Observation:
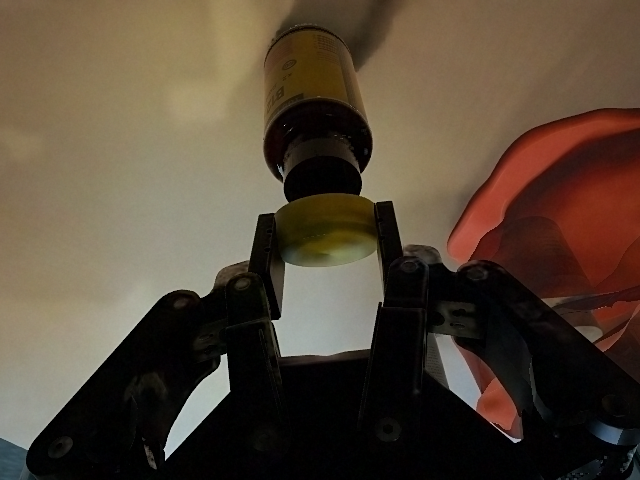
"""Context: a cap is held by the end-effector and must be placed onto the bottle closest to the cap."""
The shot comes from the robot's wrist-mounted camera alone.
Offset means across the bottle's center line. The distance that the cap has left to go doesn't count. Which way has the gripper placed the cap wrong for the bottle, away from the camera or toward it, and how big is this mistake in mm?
Toward the camera, 2 mm.
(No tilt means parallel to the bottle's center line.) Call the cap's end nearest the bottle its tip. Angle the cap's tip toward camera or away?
away
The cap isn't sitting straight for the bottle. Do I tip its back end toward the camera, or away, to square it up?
Toward
